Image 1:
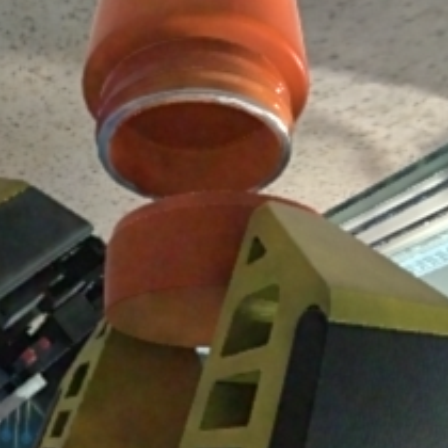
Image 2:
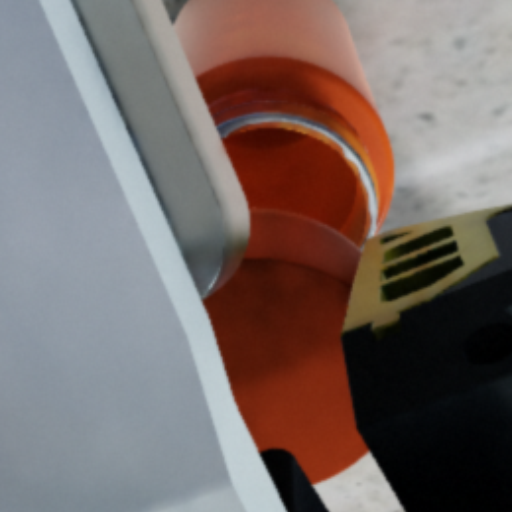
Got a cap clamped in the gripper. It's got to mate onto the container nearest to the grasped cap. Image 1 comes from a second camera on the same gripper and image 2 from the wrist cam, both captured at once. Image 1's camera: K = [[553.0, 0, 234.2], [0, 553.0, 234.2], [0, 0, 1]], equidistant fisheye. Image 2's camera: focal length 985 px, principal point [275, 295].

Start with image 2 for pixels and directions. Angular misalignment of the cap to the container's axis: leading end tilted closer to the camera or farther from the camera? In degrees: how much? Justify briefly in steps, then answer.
Leading end at [257, 327]
10 mm back along its center line: [256, 358]
If it were straight, that would be at [257, 356]
The difference has a component of 1.5 px farther from the camera
At about 4.72 px/mm, that's 1.5 / 4.72 = 0.3 mm
Its tail end leans asin(0.3 / 10) = 2° that way, so its leading end points closer to the camera
So: closer, 2°
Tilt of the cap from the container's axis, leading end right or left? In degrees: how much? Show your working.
Leading end at [257, 327]
10 mm back along its center line: [256, 358]
If it were straight, that would be at [257, 356]
The difference has a component of 2.0 px left
At about 5.63 px/mm, that's 2.0 / 5.63 = 0.4 mm
Its tail end leans asin(0.4 / 10) = 2° that way, so its leading end points right
So: right, 2°
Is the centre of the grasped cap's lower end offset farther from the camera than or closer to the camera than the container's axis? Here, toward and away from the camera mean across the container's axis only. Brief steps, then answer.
Image 2: leading end at [257, 327], container at [270, 219]
Image 1: leading end at [223, 244], container at [194, 158]
Let g be the gap along the axis, d the offset away from image 2's camera, and s the offset to the right in image 2
s ≈ -3.2 mm
In image 2 it looks 19.9 mm out along the axis: 0.43 g + 0.9 d + 0.02 s = 19.9
In image 1 it looks 19.0 mm out along the axis: 0.82 g + 0.47 d - 0.33 s = 19.0
Solving: g = 12.6 mm, d = 16.1 mm
So: farther
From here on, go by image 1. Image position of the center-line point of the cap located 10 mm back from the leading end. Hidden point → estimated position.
[223, 286]
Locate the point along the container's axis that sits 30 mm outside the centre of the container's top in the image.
[193, 292]
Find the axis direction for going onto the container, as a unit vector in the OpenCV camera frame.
[-0.03, -0.89, 0.45]
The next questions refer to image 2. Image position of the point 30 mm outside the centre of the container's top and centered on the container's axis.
[274, 297]
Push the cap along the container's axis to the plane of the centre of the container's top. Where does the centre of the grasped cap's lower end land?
[256, 293]
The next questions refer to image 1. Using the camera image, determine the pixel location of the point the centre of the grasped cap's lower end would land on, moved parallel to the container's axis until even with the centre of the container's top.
[222, 195]
